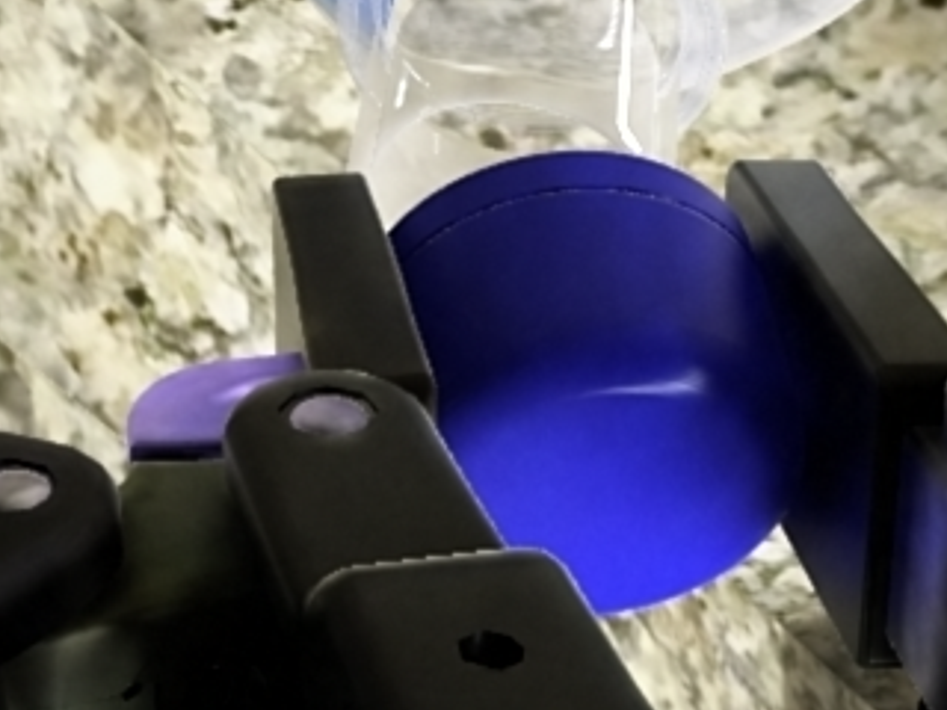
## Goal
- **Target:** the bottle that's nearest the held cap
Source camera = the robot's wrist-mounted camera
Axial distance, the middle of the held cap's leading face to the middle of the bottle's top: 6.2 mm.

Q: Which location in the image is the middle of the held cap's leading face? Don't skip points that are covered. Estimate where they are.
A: (553, 296)
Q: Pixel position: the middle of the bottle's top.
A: (505, 209)
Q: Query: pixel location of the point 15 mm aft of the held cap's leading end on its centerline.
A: (590, 450)
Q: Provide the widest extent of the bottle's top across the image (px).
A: 327 px
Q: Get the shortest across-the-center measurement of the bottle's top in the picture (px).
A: 231 px
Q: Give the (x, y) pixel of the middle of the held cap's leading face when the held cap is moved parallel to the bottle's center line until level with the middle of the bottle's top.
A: (559, 238)
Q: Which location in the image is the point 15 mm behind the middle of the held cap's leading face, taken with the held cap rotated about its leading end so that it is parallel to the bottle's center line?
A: (538, 451)
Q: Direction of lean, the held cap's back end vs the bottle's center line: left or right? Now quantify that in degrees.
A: right, 14°
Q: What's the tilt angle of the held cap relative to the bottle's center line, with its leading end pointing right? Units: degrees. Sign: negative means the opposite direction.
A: -14
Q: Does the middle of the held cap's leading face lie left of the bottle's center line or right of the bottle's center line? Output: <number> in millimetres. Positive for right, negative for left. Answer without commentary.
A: 4
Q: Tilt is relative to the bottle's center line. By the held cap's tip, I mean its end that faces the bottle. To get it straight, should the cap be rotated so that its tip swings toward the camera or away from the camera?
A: Toward the camera
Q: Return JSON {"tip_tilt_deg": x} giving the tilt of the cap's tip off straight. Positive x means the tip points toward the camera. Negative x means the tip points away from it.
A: {"tip_tilt_deg": -2}
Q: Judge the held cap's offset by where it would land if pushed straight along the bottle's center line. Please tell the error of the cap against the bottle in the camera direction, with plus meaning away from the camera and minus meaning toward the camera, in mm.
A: +2 mm
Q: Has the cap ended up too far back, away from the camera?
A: Yes
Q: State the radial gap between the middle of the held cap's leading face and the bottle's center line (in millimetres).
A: 5 mm
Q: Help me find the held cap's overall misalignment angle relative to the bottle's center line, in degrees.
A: 14°
